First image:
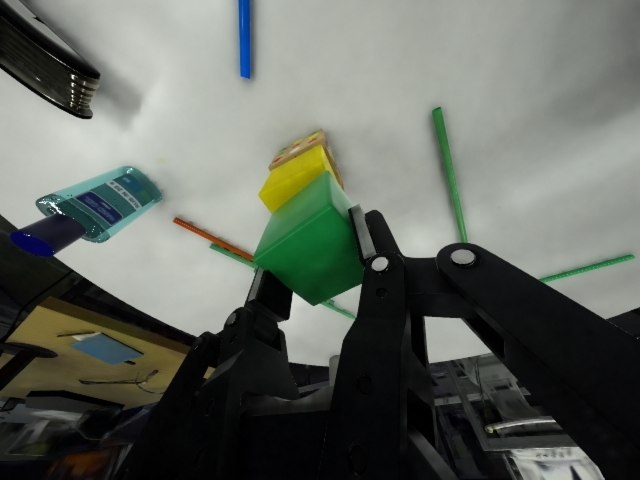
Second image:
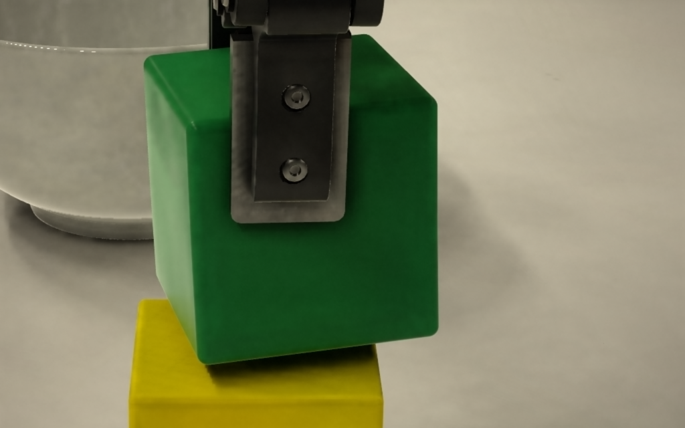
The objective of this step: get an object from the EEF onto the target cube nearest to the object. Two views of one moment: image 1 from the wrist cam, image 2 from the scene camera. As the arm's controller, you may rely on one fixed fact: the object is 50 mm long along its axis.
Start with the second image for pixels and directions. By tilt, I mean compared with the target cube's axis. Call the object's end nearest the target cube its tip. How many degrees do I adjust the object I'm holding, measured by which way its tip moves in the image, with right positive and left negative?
-3°
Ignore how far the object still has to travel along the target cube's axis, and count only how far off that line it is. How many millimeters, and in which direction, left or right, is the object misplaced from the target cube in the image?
7.6 mm, right
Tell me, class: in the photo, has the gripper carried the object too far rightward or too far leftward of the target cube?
It has carried it too far rightward.
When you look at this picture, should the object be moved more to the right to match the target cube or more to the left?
left
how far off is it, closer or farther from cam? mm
farther, 7.9 mm
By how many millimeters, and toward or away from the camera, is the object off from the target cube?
7.9 mm away from the camera.
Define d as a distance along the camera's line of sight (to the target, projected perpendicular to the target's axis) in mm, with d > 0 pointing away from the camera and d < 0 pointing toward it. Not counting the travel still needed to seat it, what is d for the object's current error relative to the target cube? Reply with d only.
7.9
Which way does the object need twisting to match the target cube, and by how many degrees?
Clockwise, 12°
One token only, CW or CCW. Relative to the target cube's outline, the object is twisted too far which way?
CCW
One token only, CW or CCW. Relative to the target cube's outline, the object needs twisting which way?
CW
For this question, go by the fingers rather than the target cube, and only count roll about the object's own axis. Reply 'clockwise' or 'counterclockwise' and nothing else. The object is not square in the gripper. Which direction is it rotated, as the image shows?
counterclockwise
